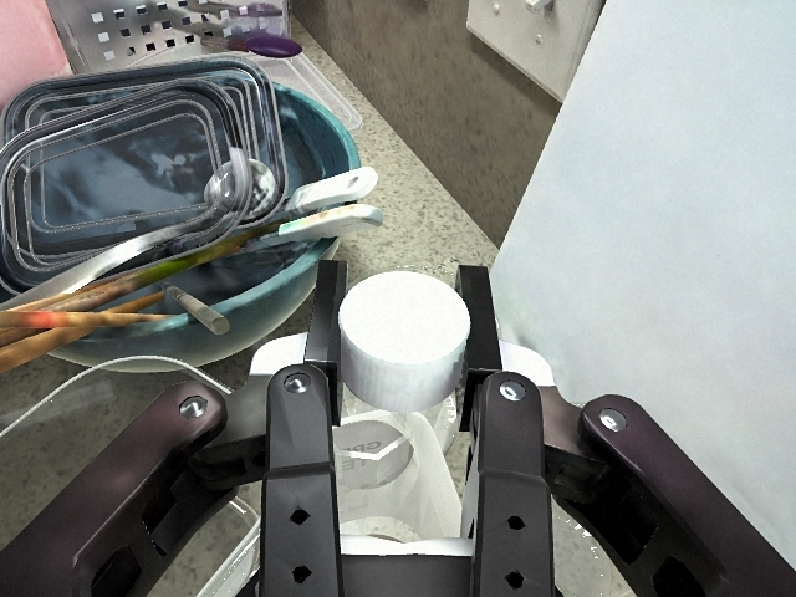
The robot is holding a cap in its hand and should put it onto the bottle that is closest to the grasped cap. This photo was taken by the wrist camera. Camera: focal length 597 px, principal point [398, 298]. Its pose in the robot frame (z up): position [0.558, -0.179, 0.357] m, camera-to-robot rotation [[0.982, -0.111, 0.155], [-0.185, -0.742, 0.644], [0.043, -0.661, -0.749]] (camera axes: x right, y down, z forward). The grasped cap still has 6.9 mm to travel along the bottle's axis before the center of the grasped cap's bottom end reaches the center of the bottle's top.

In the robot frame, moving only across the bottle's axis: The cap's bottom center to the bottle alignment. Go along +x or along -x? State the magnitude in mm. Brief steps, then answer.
Move right ≈ -8.2 mm, along [0.98, -0.20, 0.00]
Move farther from the camera ≈ -10.7 mm, along [0.20, 0.98, 0.00]
x: -8.2 × 0.98 + -10.7 × 0.2 = -10.2 mm
So: -x, 10.2 mm

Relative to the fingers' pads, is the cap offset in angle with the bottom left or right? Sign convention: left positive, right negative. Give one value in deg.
0

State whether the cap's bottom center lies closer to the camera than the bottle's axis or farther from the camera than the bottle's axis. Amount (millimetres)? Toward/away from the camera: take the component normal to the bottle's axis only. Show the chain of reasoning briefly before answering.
Bottom at [400, 361], bottle at [364, 413]
Gap along the axis ≈ 6.9 mm
Pushed straight on, it lands at [399, 377]
Its miss has a component of 36.9 px farther from the camera
Scale that way ≈ 3.46 px/mm
Offset = 36.9 / 3.46 = 10.7 mm
So: Farther, 10.7 mm

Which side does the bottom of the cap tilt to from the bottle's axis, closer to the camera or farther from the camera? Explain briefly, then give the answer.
Bottom at [400, 361]
10 mm back along its center line: [403, 334]
If it were straight, that would be at [402, 336]
The difference has a component of 2.9 px farther from the camera
At about 3.39 px/mm, that's 2.9 / 3.39 = 0.9 mm
Its rear end leans asin(0.9 / 10) = 5° that way, so its bottom points closer to the camera
So: Closer

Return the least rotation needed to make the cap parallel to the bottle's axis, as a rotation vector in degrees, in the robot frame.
[5, -2, 0]

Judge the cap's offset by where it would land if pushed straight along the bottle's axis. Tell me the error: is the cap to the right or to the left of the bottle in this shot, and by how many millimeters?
To the right, 8.2 millimeters

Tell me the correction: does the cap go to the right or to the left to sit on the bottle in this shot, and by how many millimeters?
To the left, 8.2 millimeters

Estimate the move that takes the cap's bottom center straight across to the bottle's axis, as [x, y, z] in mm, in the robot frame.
[-10.2, -8.8, 0.0]

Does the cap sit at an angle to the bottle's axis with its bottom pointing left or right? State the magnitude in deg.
Left, 1°

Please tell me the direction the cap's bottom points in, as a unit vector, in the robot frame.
[-0.03, -0.08, -1.00]

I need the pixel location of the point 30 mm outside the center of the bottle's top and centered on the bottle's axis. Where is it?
[364, 337]
